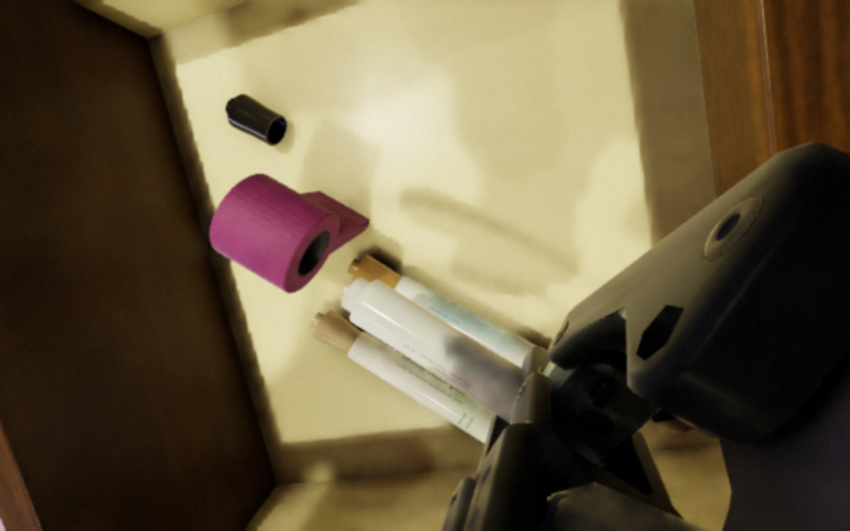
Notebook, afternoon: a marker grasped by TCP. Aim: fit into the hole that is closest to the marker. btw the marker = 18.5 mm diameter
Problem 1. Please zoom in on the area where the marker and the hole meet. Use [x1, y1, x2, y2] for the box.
[220, 140, 590, 510]
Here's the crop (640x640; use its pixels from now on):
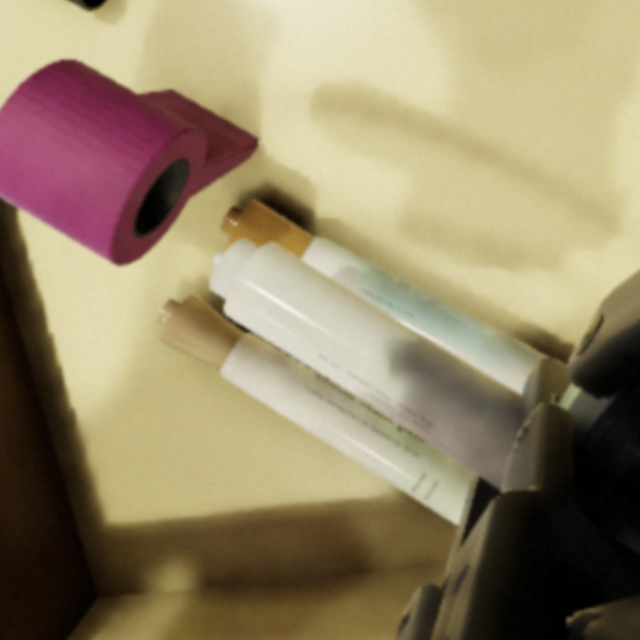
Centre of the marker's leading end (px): [214, 256]
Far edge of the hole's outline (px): [173, 205]
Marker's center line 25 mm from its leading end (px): [310, 315]
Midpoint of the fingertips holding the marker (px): [554, 449]
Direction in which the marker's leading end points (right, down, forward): [-0.85, -0.49, 0.22]
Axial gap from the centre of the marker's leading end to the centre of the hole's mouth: 19.8 mm
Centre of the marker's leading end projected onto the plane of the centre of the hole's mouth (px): [137, 211]
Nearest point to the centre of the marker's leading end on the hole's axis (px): [234, 240]

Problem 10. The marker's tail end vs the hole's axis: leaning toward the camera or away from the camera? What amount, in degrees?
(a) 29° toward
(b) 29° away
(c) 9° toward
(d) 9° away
c

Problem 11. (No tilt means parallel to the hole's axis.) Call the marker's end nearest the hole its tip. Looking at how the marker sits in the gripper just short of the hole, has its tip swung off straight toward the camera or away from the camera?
Its tip has swung 9° away from the camera.

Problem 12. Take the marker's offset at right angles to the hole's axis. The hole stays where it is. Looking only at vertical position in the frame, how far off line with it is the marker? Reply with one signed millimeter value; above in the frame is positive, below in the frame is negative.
-5.3 mm

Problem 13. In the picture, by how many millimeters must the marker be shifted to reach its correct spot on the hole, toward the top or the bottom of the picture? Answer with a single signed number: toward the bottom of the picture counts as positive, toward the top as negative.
-5.3 mm

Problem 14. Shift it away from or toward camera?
Away
